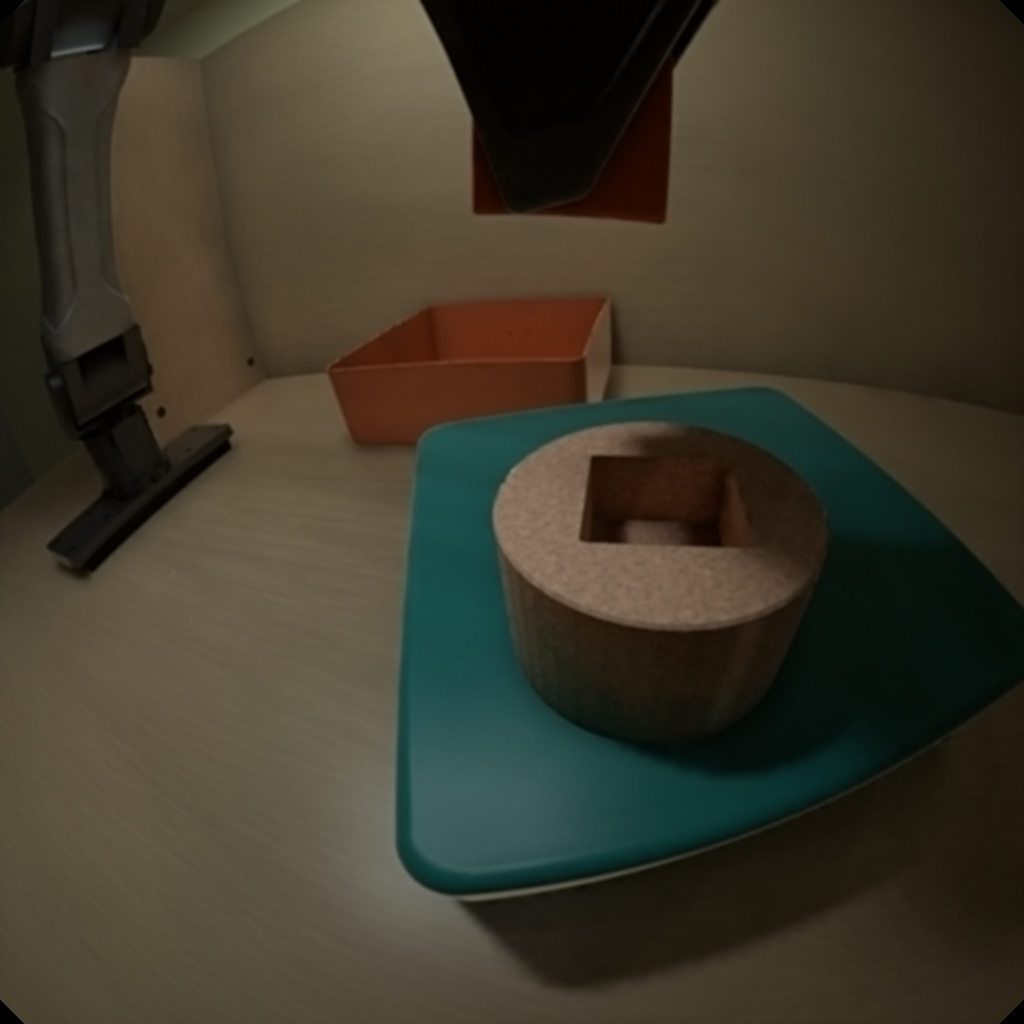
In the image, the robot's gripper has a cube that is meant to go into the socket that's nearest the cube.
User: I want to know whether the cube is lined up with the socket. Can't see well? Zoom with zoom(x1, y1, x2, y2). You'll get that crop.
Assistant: zoom(350, 130, 840, 620)
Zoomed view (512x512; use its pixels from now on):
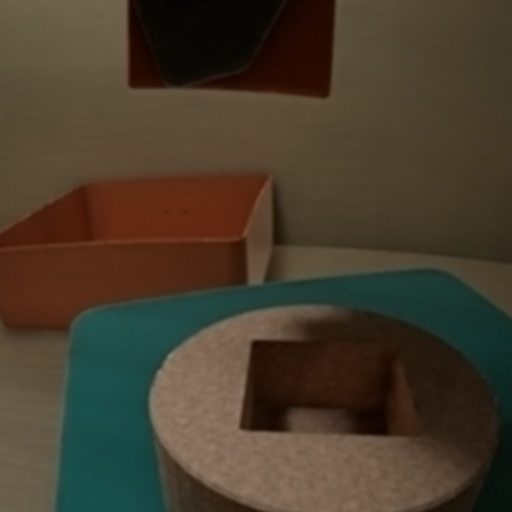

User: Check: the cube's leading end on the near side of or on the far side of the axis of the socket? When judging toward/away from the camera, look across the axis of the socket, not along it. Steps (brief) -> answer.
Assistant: Lower end at (224,89), socket at (327,381)
Gap along the axis ≈ 50.9 mm
Pushed straight in, it lands at (240,342)
Its miss has a component of 36.9 px to the far side
Scale that way ≈ 2.7 px/mm
Offset = 36.9 / 2.7 = 13.7 mm
Answer: Far side

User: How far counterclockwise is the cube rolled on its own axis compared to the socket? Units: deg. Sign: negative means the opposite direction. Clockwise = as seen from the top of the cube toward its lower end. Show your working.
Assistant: Across its lower end, its midline runs from (136,88) to (310,96)
Matched to the socket, that would run from (139,87) to (312,96)
So it's rolled about 9° counterclockwise
Answer: 9

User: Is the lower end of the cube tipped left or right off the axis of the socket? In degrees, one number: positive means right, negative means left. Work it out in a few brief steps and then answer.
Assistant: Lower end at (224,89)
10 mm back along its center line: (225,34)
If it were straight, that would be at (219,34)
The difference has a component of 6.7 px right
At about 5.94 px/mm, that's 6.7 / 5.94 = 1.1 mm
Its top leans asin(1.1 / 10) = 6° that way, so its lower end points left
Answer: -6

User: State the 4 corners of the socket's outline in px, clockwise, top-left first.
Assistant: (251,339), (394,343), (422,437), (238,430)

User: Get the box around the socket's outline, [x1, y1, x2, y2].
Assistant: [238, 339, 422, 437]

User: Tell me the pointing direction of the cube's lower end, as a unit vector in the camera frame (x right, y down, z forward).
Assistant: [-0.01, 0.81, 0.59]

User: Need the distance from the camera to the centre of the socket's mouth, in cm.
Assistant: 9.5 cm
